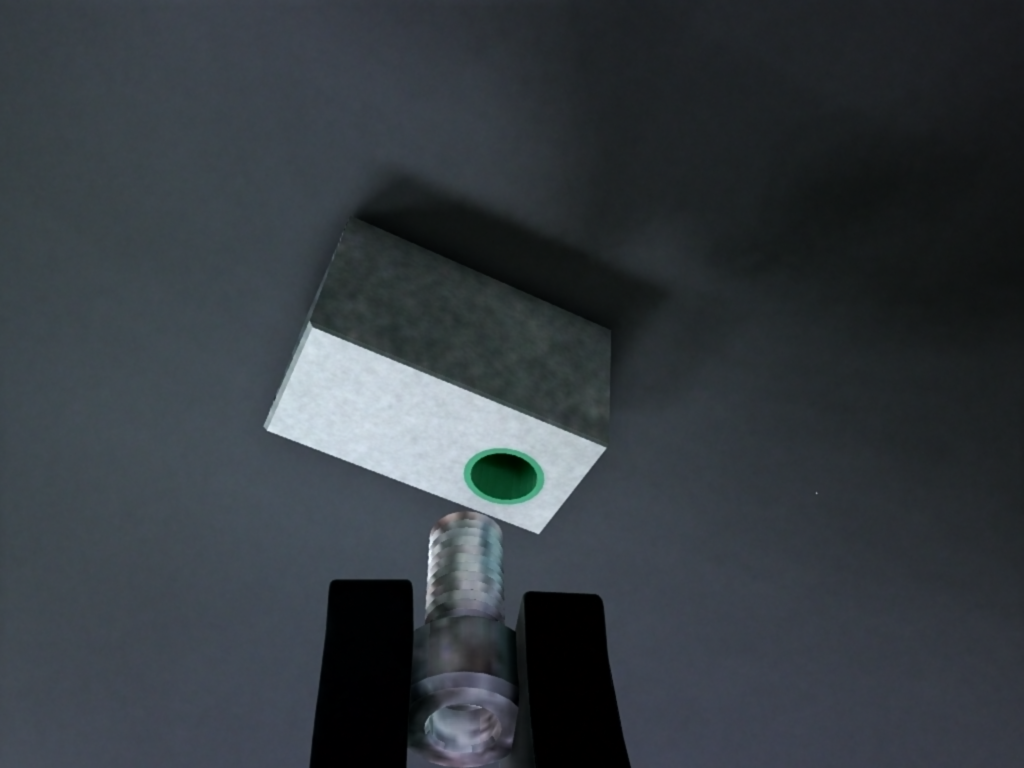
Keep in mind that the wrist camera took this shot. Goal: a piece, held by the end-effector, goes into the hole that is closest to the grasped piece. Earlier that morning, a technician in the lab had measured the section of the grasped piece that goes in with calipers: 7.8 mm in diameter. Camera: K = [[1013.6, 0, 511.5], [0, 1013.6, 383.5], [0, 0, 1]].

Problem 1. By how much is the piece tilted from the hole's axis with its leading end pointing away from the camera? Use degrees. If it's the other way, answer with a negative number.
7

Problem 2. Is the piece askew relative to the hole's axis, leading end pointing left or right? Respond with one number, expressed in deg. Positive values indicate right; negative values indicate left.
-6

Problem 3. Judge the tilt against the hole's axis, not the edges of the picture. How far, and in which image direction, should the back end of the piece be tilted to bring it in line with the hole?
6° to the left

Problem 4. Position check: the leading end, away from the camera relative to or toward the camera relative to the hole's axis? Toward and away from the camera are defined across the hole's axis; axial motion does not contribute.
Toward

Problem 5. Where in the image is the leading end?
(466,538)

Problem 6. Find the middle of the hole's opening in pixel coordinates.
(503,477)

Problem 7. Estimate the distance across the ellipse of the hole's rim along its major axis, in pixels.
67 px

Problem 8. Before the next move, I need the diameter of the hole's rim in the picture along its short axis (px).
46 px

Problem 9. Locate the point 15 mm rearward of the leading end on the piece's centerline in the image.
(464,647)

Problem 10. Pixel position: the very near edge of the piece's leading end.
(469,511)

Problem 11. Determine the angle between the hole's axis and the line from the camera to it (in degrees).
47 deg

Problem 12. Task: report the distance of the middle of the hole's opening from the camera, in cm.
12.9 cm

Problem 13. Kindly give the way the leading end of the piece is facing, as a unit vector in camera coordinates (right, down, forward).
[-0.03, -0.57, 0.82]

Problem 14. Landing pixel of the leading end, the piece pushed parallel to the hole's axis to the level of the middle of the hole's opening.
(484,424)

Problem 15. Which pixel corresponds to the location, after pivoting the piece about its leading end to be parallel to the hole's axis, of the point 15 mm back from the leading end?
(447,658)
